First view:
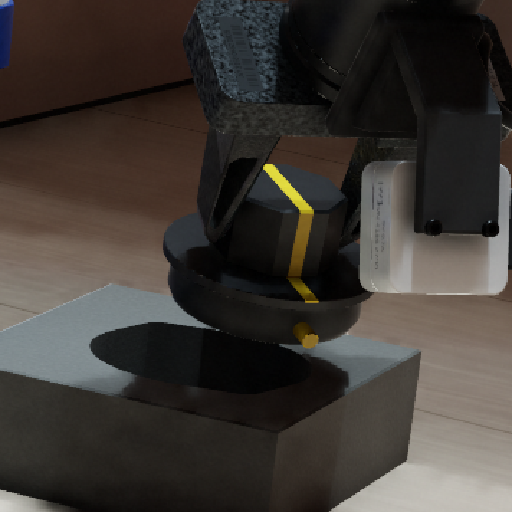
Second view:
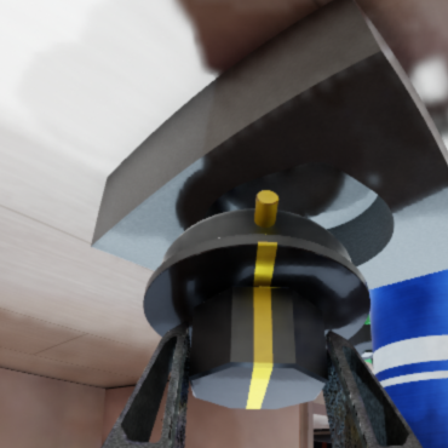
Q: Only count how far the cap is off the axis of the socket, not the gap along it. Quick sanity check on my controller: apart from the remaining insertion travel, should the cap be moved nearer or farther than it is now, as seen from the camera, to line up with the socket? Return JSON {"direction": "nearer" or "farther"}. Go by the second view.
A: {"direction": "farther"}

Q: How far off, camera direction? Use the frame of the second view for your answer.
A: 9.9 mm too close to the camera.

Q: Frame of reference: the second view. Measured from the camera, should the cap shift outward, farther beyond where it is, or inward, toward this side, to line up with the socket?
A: Outward

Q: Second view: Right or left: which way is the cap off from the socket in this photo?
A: It's off to the left.

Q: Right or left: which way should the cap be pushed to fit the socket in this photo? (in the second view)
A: It should be pushed to the right.

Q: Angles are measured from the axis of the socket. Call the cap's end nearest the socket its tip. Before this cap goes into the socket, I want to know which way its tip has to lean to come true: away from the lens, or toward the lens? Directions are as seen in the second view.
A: Toward the lens

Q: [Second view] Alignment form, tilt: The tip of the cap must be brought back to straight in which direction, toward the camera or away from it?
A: The tip must be brought back 10° toward the camera.

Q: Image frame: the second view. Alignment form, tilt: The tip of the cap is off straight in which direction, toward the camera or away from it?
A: The tip is off straight by 10° away from the camera.
